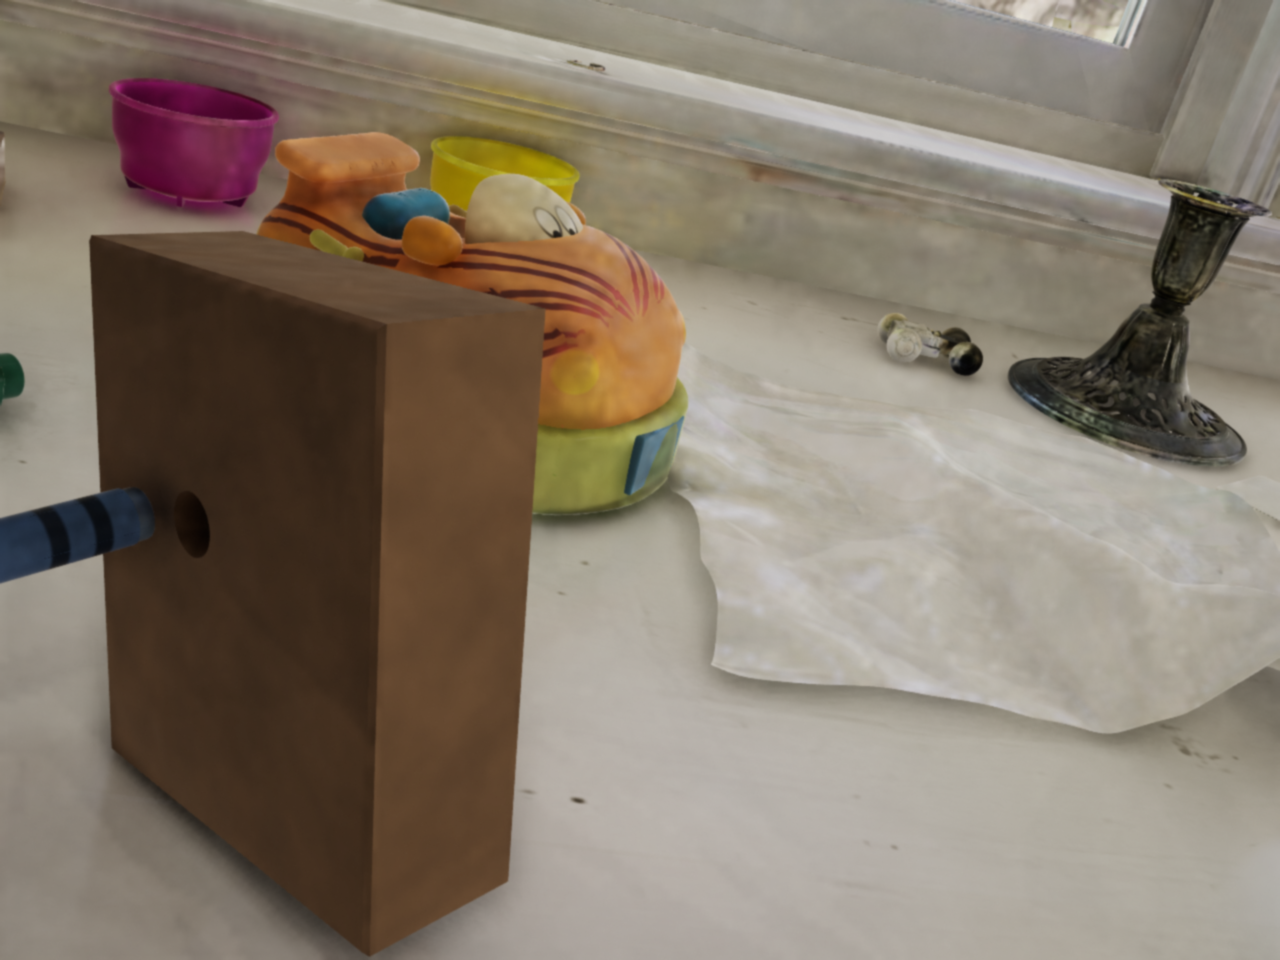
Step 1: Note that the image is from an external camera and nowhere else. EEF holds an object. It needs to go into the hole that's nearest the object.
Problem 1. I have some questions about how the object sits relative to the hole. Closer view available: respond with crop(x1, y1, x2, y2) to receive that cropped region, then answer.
crop(0, 350, 330, 680)
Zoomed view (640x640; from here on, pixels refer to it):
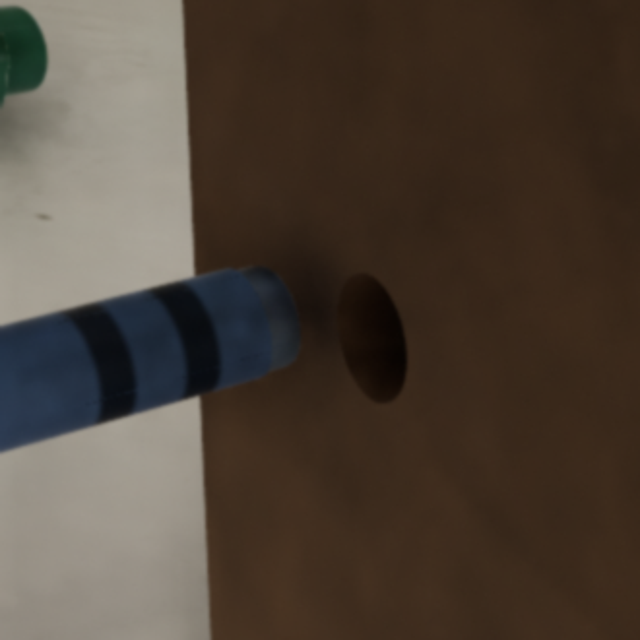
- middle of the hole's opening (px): (371, 338)
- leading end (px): (276, 314)
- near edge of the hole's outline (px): (404, 332)
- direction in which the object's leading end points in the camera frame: [0.66, -0.24, 0.72]
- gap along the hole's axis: 2.8 mm
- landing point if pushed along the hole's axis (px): (315, 306)
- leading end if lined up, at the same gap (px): (333, 346)
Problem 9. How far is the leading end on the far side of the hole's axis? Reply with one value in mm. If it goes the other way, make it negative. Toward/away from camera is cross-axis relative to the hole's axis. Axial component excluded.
+7.1
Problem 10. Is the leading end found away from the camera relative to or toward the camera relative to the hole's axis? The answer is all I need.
away
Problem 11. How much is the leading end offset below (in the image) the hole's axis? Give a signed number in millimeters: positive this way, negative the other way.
-3.0
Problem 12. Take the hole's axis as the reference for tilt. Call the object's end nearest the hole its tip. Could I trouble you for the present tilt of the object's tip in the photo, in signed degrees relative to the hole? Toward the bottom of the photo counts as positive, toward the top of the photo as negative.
-3.9°
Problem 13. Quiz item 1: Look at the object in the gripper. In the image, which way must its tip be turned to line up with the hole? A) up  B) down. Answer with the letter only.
B
